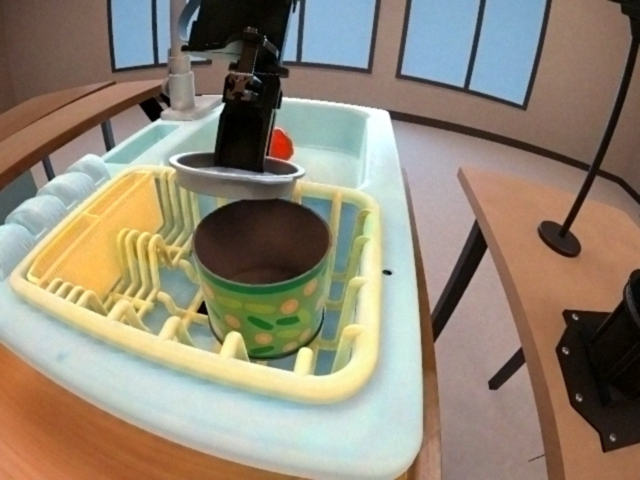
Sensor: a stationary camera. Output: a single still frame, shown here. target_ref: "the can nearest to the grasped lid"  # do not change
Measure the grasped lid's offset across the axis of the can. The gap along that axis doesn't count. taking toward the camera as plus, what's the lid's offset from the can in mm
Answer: -24.2 mm
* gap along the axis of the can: 14.2 mm
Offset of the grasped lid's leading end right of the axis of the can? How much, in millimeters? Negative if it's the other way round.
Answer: -10.4
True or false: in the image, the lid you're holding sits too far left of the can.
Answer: True
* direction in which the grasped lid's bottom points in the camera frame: [-0.17, 0.92, 0.36]
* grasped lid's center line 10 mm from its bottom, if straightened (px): (234, 164)
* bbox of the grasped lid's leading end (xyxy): [175, 170, 294, 200]
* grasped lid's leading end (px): (235, 182)
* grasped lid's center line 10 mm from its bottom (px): (237, 162)
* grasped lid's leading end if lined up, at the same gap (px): (260, 208)
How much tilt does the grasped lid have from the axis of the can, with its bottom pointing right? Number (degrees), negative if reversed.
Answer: -9
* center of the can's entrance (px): (261, 234)
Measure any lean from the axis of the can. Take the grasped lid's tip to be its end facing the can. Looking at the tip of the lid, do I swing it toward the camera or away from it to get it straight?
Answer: Away
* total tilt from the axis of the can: 18 degrees
